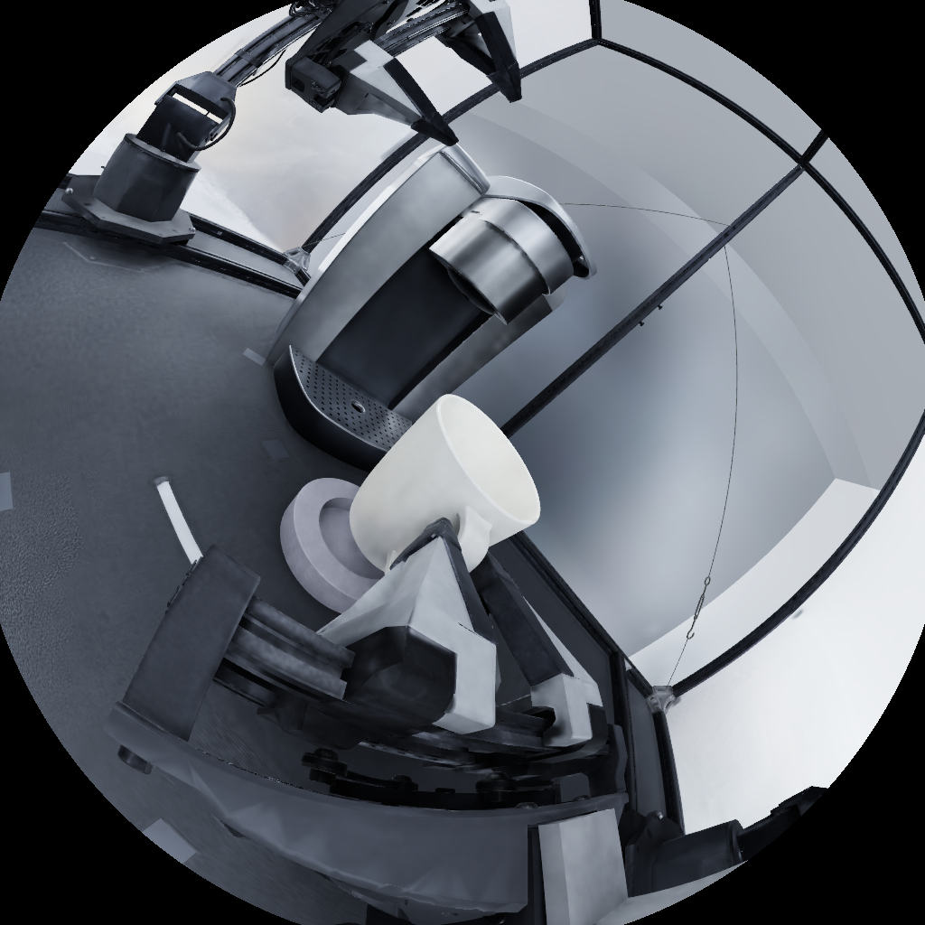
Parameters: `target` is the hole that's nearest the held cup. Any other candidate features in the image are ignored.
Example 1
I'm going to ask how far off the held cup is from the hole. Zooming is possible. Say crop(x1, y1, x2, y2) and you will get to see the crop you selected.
crop(200, 410, 550, 760)
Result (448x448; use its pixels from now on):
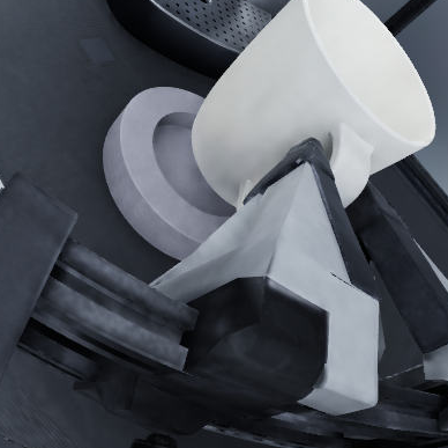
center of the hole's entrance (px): (205, 161)
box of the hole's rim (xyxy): [152, 112, 253, 216]
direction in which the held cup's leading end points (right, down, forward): [-0.73, 0.56, 0.41]

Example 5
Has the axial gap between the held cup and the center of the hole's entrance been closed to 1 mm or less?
no
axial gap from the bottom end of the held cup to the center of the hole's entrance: 33.1 mm
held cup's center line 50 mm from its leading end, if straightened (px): (310, 96)
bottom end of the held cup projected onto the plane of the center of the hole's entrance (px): (203, 190)

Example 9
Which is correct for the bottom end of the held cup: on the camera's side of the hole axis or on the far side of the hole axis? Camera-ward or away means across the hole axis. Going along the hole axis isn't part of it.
camera's side

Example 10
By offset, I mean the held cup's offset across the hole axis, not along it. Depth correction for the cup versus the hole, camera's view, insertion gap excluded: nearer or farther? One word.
farther

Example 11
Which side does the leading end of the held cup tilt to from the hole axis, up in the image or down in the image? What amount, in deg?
up, 4 degrees

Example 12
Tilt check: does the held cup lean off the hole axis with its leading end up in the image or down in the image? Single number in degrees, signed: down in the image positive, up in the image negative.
-4

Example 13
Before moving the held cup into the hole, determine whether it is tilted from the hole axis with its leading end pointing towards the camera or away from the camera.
away

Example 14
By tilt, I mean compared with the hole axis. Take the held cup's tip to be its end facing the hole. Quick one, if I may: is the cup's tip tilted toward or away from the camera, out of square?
Away
